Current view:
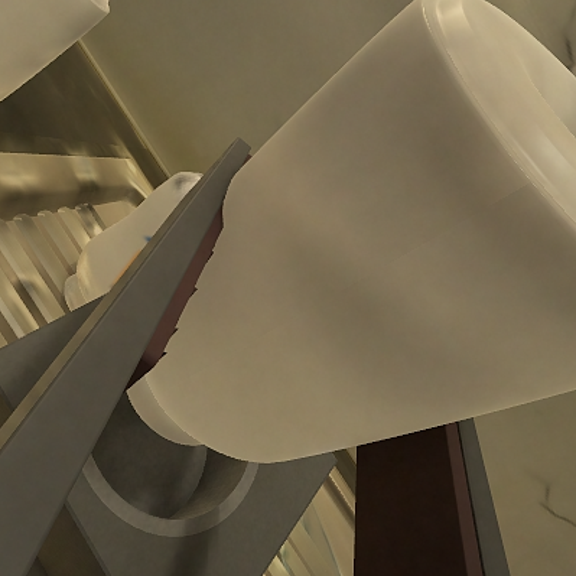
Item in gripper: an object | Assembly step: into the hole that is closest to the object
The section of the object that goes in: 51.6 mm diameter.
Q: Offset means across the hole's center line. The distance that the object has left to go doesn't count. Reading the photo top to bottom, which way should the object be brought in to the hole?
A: Toward the bottom
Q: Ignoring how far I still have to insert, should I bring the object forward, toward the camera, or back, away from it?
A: I should bring it back.
